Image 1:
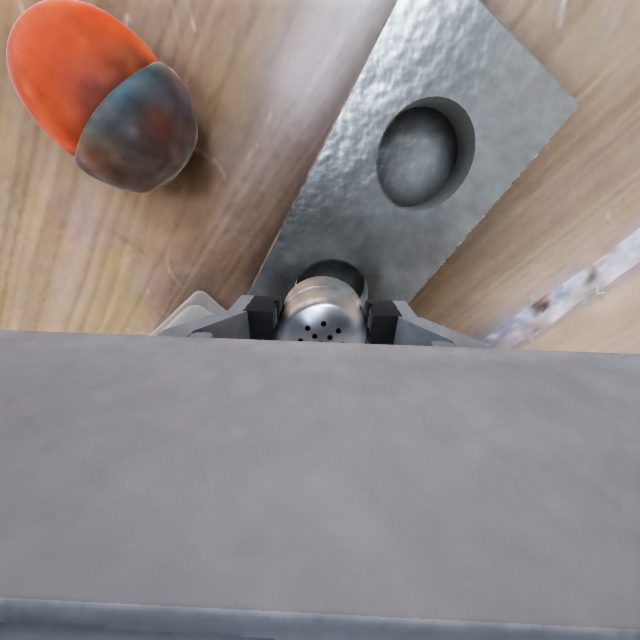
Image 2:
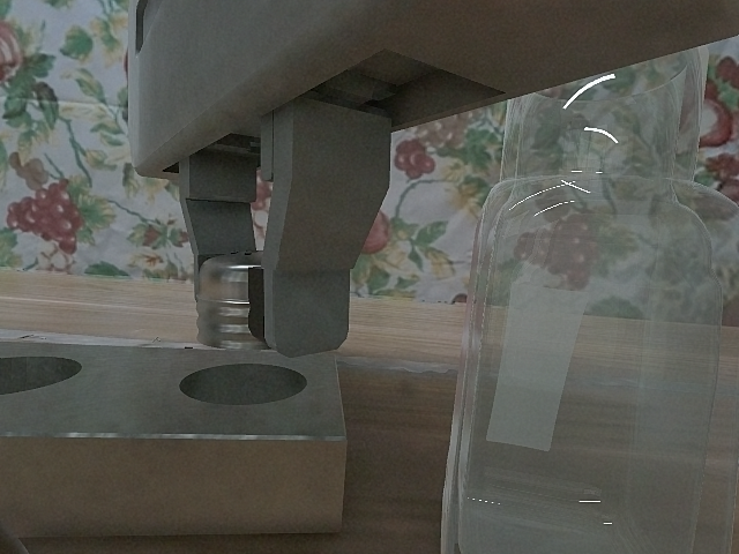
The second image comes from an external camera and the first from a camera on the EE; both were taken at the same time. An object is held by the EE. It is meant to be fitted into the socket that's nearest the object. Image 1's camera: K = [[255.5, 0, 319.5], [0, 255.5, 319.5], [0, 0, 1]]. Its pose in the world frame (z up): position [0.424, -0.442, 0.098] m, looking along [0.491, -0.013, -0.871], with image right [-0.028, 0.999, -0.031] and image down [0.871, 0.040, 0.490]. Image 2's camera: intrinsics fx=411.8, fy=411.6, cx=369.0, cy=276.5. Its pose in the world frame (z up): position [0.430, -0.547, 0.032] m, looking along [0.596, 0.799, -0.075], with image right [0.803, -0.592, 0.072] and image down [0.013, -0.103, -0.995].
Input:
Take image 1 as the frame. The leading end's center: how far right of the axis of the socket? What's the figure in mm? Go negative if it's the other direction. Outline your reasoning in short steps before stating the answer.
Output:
Leading end at [322, 315], socket at [330, 295]
Gap along the axis ≈ 14.1 mm
Pushed straight in, it lands at [323, 300]
Its miss has a component of 7.4 px left
Scale that way ≈ 2.21 px/mm
Offset = 7.4 / 2.21 = 3.3 mm
Answer: -3.3
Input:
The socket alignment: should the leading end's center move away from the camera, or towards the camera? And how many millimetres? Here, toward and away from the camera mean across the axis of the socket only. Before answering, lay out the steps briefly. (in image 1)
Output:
Image 1: leading end at [322, 315], socket at [330, 295]
Image 2: leading end at [261, 333], socket at [245, 381]
Let g be the gap along the axis, d the offset away from image 1's camera, and s the offset to the right in image 1
s ≈ -3.4 mm
In image 1 it looks 7.8 mm out along the axis: 0.41 g + 0.91 d + 0.03 s = 7.8
In image 2 it looks 12.6 mm out along the axis: 0.95 g + 0.12 d + 0.3 s = 12.6
Solving: g = 14.0 mm, d = 2.4 mm
Answer: towards, 2.4 mm
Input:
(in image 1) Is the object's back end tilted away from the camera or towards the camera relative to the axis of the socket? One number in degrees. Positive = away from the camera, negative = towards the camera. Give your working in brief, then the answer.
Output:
Leading end at [322, 315]
20 mm back along its center line: [321, 339]
If it were straight, that would be at [321, 343]
The difference has a component of 3.1 px towards the camera
At about 2.45 px/mm, that's 3.1 / 2.45 = 1.3 mm
Its back end leans asin(1.3 / 20) = 4° that way, so its leading end points away from the camera
Answer: -4
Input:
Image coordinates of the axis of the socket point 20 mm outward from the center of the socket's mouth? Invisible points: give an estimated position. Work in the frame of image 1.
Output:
[330, 317]
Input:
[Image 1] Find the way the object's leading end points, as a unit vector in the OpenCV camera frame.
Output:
[0.02, -0.43, 0.90]
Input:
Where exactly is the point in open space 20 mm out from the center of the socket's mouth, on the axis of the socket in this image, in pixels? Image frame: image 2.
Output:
[249, 309]
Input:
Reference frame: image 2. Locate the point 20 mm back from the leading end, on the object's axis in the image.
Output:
[261, 259]
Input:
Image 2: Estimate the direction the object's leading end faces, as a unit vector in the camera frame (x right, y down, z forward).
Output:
[-0.02, 0.99, 0.10]
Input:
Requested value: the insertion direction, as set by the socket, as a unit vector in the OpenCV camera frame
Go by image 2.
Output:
[-0.07, 0.99, 0.07]
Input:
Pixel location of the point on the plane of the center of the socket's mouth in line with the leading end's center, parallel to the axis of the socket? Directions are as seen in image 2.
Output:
[259, 383]
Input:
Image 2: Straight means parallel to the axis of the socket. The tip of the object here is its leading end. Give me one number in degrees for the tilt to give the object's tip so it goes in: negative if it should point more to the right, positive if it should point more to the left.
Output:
+4°
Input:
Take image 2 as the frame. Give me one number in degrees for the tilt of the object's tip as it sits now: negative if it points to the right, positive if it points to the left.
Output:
-4°
